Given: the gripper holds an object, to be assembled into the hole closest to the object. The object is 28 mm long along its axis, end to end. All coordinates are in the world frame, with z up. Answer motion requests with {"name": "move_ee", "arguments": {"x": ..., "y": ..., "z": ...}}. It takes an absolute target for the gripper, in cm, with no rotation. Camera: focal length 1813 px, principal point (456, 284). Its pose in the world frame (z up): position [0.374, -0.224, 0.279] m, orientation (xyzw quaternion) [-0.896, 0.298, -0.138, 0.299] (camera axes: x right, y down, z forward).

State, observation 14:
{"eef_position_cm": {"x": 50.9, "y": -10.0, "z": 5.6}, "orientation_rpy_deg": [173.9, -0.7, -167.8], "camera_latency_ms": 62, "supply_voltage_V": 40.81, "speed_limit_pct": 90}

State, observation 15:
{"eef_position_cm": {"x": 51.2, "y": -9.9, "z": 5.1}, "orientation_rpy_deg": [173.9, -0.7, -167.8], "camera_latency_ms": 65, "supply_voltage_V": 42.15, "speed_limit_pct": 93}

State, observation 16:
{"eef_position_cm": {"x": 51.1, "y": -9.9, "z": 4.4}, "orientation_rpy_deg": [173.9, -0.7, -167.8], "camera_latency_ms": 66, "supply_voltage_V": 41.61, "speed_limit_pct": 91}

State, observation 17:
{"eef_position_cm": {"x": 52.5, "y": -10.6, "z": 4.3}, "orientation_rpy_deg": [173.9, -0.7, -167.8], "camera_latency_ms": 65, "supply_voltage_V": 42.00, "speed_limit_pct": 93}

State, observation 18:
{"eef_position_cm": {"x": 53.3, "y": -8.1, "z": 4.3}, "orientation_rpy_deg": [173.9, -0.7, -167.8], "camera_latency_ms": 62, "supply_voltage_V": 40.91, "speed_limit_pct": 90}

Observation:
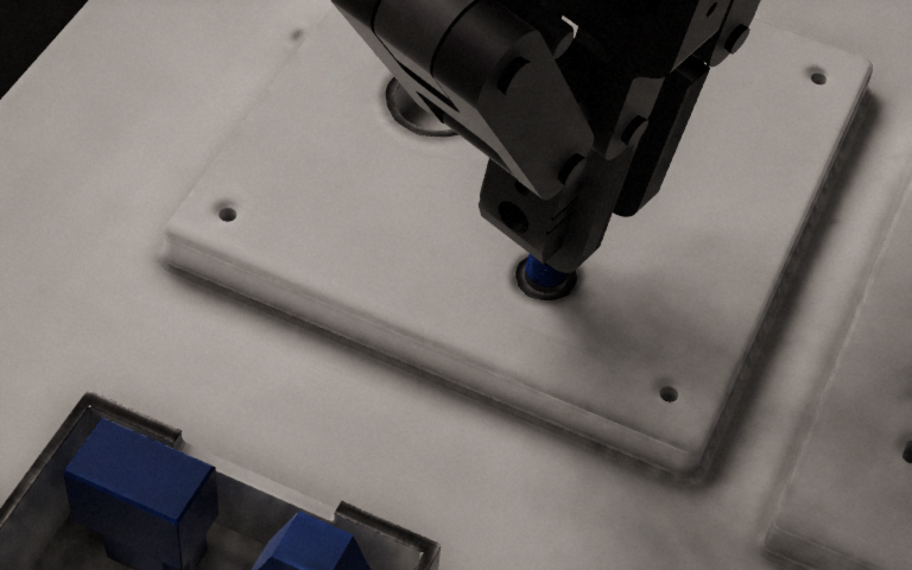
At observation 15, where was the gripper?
{"x": 51.2, "y": -9.9, "z": 5.1}
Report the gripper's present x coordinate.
53.3
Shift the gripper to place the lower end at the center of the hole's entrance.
{"name": "move_ee", "arguments": {"x": 53.3, "y": -8.1, "z": 4.2}}
